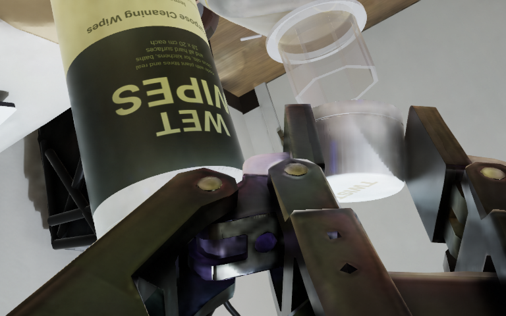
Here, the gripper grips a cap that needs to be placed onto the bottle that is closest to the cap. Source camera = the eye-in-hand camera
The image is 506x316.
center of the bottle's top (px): (337, 89)
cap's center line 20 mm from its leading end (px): (353, 184)
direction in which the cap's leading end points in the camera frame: [-0.01, -0.94, 0.33]
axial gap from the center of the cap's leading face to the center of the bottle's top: 9.2 mm
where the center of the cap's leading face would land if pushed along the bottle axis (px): (338, 95)
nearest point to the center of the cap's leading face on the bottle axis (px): (347, 115)
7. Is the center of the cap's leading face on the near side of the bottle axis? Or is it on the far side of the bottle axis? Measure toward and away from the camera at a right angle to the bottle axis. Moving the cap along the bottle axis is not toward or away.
far side
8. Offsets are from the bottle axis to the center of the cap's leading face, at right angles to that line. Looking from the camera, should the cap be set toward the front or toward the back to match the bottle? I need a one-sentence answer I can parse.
It should be set toward the front.
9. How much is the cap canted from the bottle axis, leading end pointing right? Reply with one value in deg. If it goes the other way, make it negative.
15.3
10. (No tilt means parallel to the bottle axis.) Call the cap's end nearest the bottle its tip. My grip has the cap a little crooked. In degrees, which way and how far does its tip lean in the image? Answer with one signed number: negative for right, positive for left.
-15.3°
